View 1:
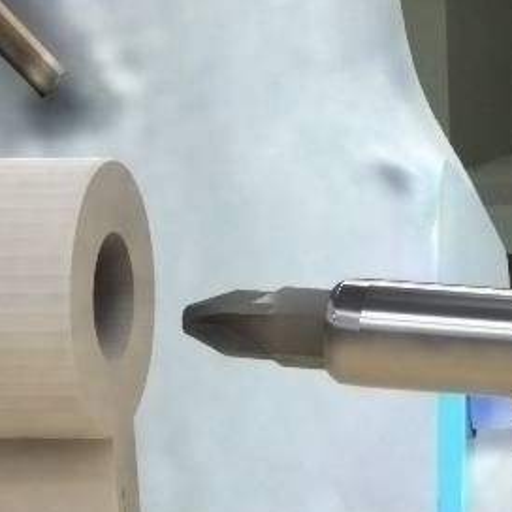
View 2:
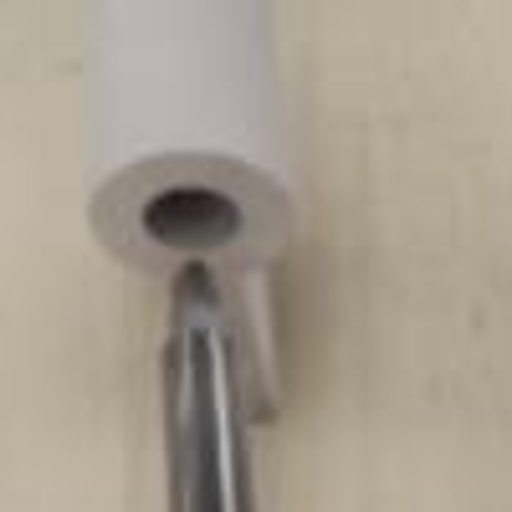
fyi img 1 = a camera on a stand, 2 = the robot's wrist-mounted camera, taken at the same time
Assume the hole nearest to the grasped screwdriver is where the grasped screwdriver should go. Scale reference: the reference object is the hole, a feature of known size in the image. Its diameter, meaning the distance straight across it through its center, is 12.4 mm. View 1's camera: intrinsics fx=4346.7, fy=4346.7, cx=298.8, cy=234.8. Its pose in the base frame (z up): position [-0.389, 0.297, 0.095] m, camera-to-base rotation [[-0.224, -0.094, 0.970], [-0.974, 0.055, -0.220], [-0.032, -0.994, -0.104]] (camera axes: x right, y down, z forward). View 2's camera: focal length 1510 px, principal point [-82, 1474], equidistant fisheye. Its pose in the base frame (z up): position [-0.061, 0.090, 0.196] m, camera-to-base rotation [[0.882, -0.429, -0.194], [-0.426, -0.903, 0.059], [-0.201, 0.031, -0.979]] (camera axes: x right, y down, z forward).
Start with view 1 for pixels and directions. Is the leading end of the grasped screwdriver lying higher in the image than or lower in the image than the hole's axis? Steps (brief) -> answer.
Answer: Leading end at [185, 319], hole at [113, 297]
Gap along the axis ≈ 7.0 mm
Pushed straight in, it lands at [113, 319]
Its miss has a component of 21.3 px down in the image
Scale that way ≈ 10.68 px/mm
Offset = 21.3 / 10.68 = 2.0 mm
=> Lower
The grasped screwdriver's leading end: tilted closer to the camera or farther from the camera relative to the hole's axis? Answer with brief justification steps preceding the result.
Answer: If it were straight, the grasped screwdriver would be seen about 73° from end-on
It's seen about 75° from end-on
Its rear end leans 75 - 73 = 2° farther from the camera, so its leading end points closer to the camera
=> Closer
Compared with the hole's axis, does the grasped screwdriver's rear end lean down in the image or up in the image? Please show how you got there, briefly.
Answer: Leading end at [185, 319]
20 mm back along its center line: [394, 335]
If it were straight, that would be at [393, 319]
The difference has a component of 15.7 px down in the image
At about 10.87 px/mm, that's 15.7 / 10.87 = 1.4 mm
Its rear end leans asin(1.4 / 20) = 4° that way, so its leading end points up in the image
=> Down
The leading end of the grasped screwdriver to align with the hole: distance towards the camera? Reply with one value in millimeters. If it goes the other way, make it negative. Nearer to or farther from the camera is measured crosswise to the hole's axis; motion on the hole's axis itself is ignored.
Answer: 0.0
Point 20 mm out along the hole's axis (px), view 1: [319, 298]
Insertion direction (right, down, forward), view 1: [-0.96, 0.00, 0.27]
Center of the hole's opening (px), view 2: [192, 219]
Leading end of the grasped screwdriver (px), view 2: [193, 265]
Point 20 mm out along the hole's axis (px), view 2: [198, 326]
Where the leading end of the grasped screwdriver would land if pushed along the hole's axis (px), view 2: [191, 229]
